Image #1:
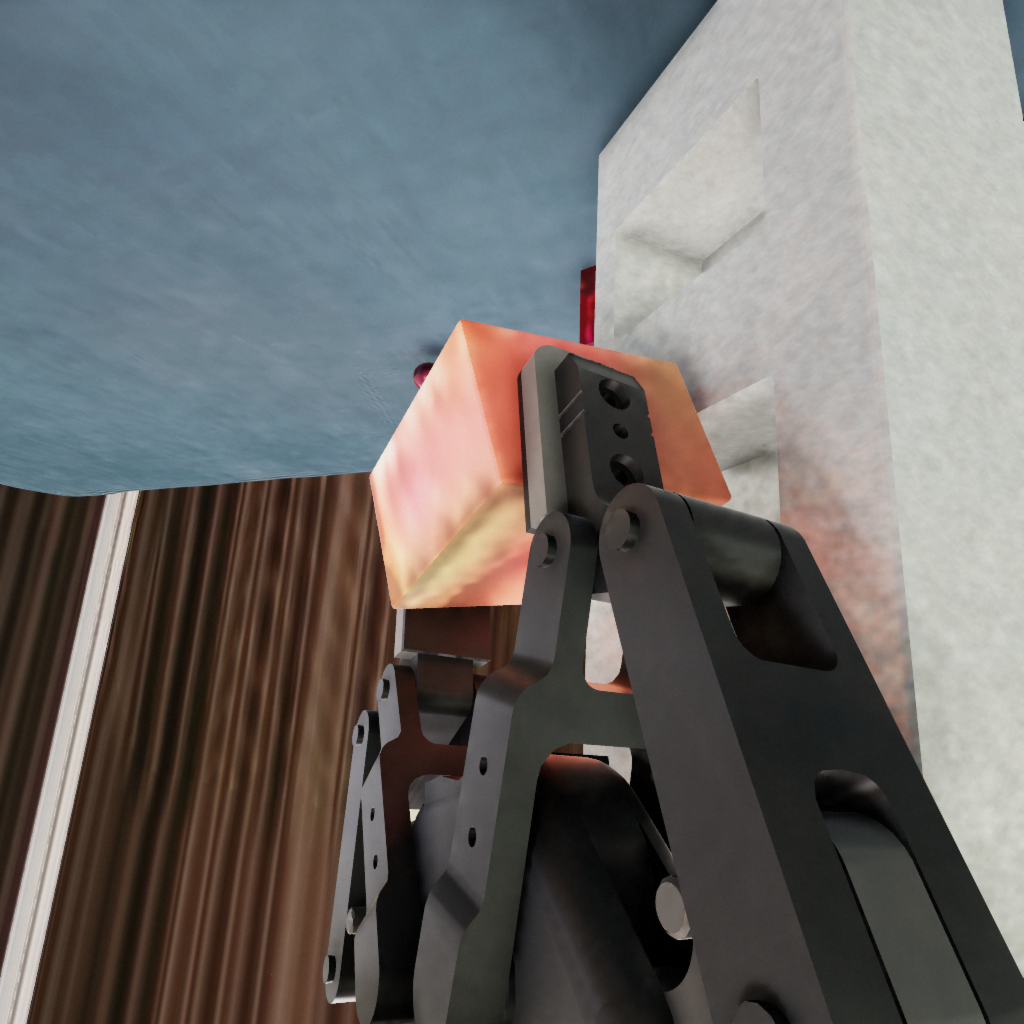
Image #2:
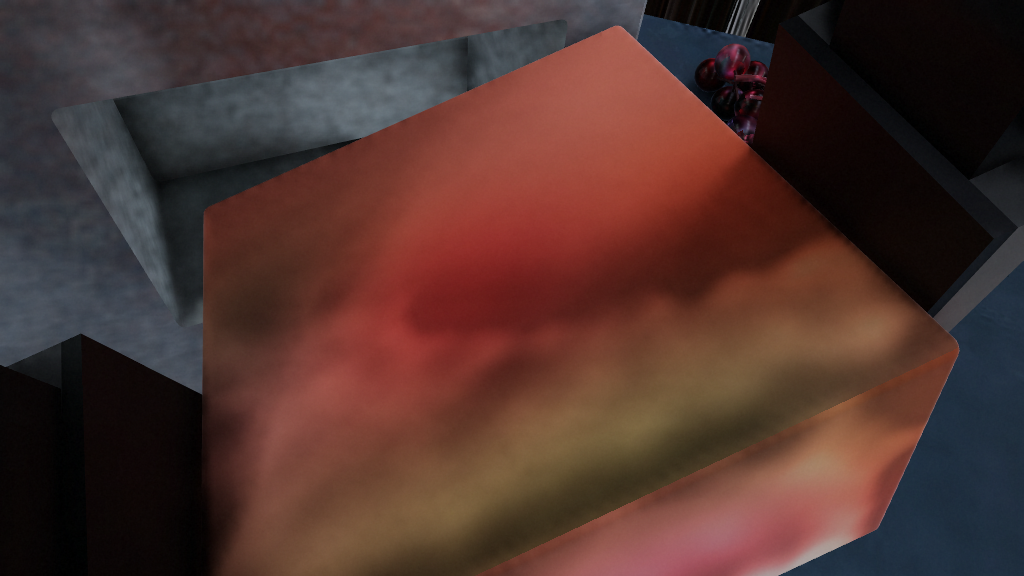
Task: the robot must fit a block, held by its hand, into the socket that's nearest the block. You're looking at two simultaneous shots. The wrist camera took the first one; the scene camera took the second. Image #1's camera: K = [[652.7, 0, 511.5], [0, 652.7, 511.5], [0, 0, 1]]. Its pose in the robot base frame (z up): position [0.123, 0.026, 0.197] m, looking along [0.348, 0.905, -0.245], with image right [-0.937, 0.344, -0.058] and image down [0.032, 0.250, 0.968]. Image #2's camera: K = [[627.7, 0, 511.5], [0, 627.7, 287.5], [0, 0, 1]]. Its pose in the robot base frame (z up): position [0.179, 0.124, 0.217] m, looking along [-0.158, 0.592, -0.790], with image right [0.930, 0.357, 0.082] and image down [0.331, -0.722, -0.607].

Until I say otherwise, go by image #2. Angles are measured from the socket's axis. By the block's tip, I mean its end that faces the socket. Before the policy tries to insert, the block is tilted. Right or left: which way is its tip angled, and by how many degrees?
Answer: Right, 4 degrees
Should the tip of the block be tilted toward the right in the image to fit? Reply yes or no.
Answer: no
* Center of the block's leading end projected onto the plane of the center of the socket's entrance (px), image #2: (442, 185)
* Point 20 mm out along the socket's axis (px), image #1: (608, 486)
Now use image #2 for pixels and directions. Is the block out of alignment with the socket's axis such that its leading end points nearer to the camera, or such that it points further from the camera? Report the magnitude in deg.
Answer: Further, 11 degrees
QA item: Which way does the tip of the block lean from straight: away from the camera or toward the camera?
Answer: The tip leans 11° away from the camera.
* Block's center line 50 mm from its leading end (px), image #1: (449, 484)
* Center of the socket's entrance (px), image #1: (679, 500)
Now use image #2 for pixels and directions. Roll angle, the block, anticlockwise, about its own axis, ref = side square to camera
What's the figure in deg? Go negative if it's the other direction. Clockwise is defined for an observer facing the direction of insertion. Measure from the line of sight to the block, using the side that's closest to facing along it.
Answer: 1
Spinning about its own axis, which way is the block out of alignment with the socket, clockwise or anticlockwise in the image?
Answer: It's out anticlockwise.
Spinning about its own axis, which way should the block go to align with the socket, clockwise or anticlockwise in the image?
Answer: It should go clockwise.
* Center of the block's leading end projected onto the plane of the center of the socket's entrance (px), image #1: (648, 496)
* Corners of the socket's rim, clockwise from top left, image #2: (45, 110), (569, 17), (536, 226), (180, 329)
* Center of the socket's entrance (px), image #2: (360, 185)
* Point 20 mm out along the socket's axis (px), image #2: (406, 289)
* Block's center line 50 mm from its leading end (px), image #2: (594, 523)
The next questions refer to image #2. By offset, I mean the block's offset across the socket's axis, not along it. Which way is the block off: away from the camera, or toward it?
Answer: away
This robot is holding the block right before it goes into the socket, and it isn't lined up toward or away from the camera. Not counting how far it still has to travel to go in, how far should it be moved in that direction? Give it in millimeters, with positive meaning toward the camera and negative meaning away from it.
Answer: +7.2 mm
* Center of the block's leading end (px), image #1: (628, 492)
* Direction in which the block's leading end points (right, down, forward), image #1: [0.85, 0.02, 0.52]
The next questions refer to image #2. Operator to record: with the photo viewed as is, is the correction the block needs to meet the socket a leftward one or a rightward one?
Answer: Leftward
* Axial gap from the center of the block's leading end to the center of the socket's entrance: 0.0064 m
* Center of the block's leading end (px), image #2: (457, 213)
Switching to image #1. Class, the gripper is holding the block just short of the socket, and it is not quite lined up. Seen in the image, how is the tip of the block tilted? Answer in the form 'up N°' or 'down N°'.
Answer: up 6°
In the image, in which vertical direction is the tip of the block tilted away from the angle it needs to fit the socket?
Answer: Up
